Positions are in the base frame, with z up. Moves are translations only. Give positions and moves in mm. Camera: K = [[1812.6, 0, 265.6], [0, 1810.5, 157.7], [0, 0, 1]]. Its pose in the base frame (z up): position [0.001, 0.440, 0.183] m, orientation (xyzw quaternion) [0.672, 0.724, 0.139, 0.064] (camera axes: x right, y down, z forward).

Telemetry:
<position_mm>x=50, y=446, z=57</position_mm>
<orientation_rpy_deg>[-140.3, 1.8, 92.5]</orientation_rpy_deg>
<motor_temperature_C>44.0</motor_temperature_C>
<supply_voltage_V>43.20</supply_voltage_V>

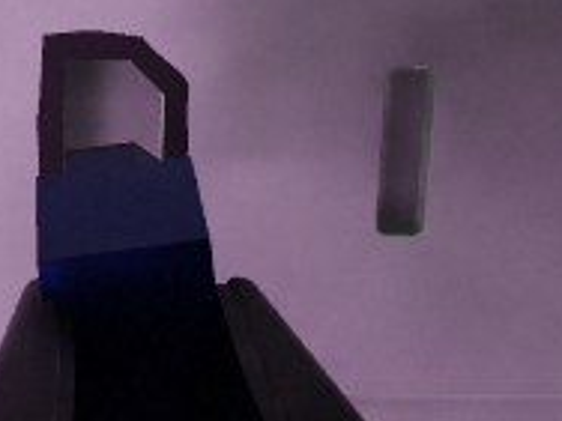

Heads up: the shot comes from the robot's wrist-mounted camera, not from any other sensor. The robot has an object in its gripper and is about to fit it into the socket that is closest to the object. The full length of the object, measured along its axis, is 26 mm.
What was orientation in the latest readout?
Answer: [-140.3, 1.8, 92.5]

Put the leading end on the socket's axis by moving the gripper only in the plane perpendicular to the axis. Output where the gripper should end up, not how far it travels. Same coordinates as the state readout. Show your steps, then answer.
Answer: Now at x=50, y=446, z=57
Move by x=0, y=-1, z=0
x: 50 + 0 = 50
y: 446 - 1 = 445
z: 57 + 0 = 57
Answer: x=50, y=445, z=57
